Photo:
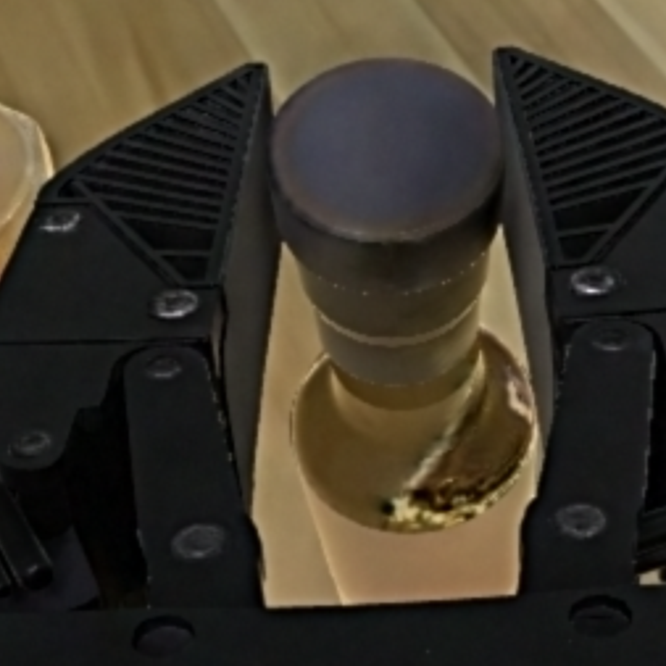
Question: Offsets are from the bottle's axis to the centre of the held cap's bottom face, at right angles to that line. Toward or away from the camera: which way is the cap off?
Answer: Away from the camera
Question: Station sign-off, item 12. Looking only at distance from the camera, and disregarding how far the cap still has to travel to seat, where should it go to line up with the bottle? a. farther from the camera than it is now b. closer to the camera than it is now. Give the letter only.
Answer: b
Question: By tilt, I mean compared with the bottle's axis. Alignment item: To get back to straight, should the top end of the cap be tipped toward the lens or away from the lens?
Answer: The top end should be tipped 2° toward the lens.
